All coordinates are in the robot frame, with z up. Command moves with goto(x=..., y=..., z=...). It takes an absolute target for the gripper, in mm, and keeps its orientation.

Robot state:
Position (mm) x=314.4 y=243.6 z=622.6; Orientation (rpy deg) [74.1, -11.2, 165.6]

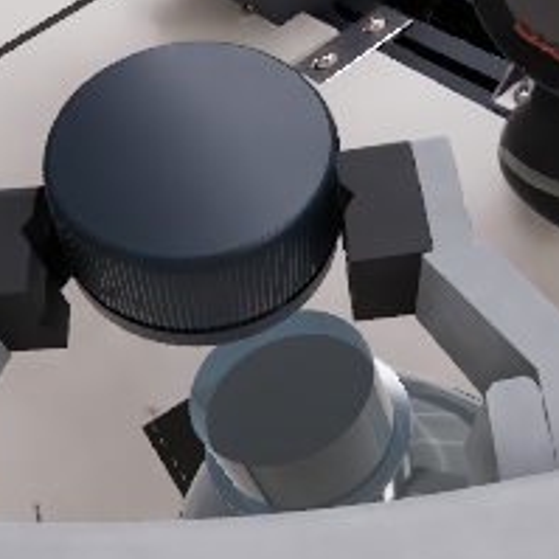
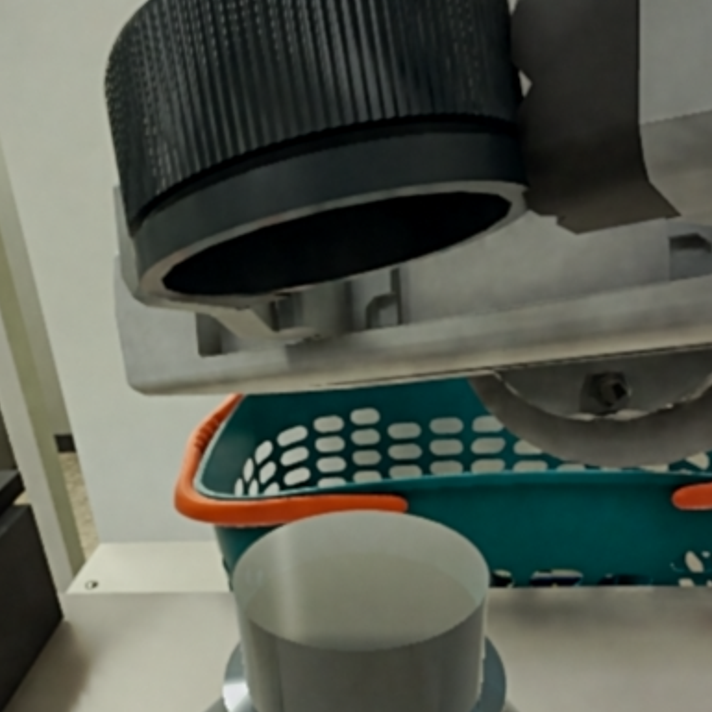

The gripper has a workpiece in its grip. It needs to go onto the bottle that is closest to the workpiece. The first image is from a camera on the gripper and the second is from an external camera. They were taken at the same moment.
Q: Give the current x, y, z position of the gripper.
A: x=314.4 y=243.6 z=622.6
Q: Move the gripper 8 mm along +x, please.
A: goto(x=322.4, y=243.6, z=622.6)
